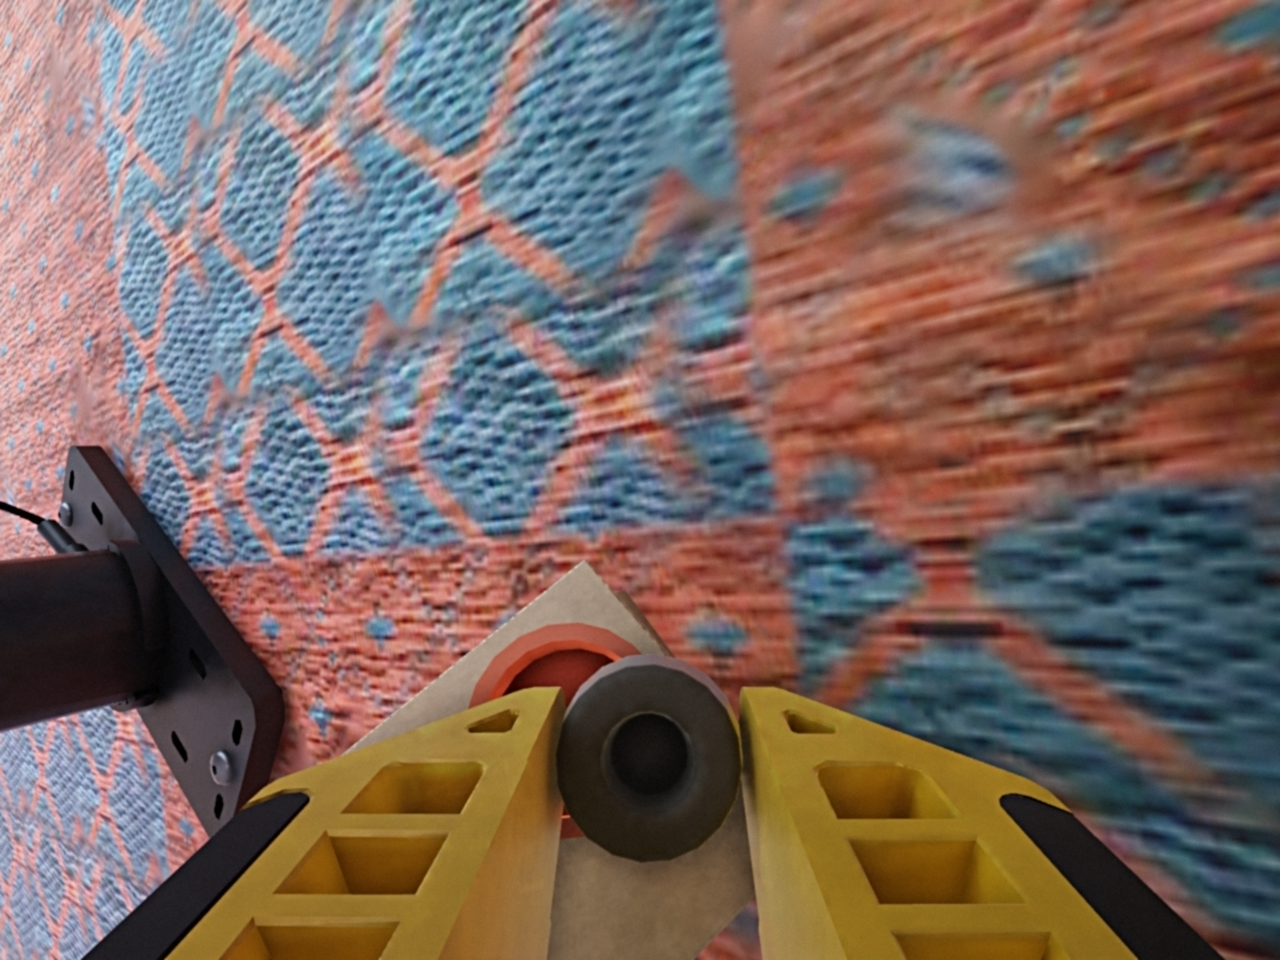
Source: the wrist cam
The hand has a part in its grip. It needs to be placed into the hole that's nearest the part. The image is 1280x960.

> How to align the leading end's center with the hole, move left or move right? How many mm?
left, 13 mm

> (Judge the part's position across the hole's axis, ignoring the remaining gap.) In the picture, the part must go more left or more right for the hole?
More left

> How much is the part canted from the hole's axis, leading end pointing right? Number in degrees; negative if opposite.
2

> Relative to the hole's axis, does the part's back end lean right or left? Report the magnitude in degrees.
left, 2 deg

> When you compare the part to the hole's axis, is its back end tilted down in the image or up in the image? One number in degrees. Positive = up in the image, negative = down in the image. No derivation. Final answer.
-10

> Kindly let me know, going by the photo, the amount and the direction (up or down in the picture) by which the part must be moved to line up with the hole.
Up, 4 mm

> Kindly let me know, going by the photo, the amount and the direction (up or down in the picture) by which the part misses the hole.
Down, 4 mm

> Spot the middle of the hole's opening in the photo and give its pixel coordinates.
(567, 724)

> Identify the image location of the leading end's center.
(650, 746)

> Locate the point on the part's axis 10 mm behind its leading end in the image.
(648, 757)

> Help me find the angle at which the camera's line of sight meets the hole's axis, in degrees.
7 deg

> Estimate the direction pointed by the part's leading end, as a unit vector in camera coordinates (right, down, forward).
[0.03, 0.22, 0.97]

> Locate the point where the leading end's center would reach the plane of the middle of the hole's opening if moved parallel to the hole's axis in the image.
(649, 750)

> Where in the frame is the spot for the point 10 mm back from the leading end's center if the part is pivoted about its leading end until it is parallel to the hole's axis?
(650, 742)
